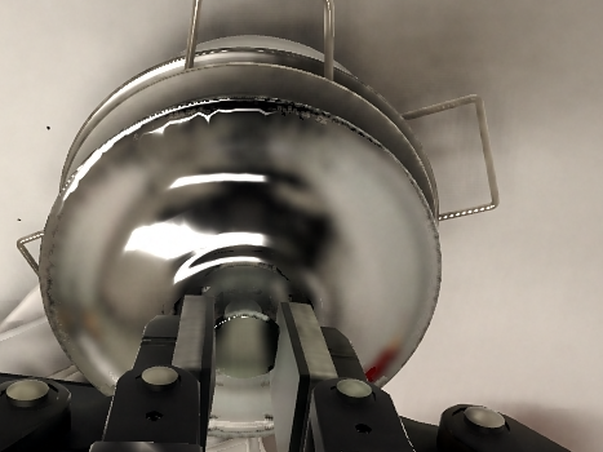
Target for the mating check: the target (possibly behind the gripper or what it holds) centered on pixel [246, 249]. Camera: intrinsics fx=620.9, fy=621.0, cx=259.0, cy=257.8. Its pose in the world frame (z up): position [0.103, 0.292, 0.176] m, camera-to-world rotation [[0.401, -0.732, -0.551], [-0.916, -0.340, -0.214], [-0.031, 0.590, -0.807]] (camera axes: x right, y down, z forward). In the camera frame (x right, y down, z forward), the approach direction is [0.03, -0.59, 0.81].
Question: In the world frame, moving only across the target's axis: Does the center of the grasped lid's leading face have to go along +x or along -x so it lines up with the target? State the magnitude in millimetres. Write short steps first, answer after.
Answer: Move right ≈ 0.1 mm, along [0.33, -0.94, 0.00]
Move to the far side ≈ -1.4 mm, along [-0.94, -0.33, 0.00]
x: 0.1 × 0.33 + -1.4 × -0.94 = 1.3 mm
So: 1.3 mm +x

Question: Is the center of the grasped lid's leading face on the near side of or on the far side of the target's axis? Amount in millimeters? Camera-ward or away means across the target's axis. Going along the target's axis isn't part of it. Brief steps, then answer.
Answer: Leading end at (242, 293), target at (246, 249)
Gap along the axis ≈ 16.4 mm
Pushed straight on, it lands at (246, 253)
Its miss has a component of 4.4 px to the far side
Scale that way ≈ 3.08 px/mm
Offset = 4.4 / 3.08 = 1.4 mm
So: 1.4 mm to the far side

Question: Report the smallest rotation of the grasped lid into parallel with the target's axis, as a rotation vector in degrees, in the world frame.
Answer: [-1, -7, 0]

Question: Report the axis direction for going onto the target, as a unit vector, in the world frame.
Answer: [0.00, 0.00, -1.00]

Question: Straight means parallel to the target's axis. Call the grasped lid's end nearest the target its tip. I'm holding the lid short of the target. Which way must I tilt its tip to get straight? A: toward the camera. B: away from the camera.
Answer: A

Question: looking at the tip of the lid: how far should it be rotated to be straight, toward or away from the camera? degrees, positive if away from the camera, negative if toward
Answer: -6°

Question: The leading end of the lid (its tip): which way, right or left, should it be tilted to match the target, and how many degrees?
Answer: Right, 3°
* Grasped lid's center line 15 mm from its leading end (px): (243, 330)
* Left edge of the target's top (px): (58, 233)
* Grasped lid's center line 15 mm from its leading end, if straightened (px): (239, 335)
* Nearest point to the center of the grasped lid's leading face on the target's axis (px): (243, 288)
